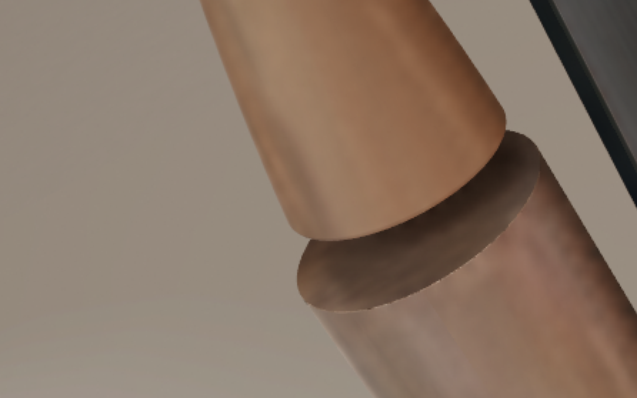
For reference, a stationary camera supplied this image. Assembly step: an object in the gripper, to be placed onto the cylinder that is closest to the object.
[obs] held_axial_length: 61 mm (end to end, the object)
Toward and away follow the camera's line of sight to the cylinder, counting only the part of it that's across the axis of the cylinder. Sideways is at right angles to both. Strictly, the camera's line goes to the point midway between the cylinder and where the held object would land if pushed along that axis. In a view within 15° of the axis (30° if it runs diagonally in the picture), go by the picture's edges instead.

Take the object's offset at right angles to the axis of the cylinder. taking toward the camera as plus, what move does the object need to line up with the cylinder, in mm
-2.3 mm

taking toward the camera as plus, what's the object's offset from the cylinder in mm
+2.3 mm

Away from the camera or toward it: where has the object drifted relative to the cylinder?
Toward it

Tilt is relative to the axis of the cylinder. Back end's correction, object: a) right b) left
b

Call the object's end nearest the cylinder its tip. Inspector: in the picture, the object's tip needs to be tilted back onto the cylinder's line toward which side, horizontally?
Right

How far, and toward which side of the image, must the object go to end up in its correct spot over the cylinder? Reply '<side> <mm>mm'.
left 1.1mm

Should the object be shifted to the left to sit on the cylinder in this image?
Yes

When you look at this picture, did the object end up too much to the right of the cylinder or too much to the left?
right
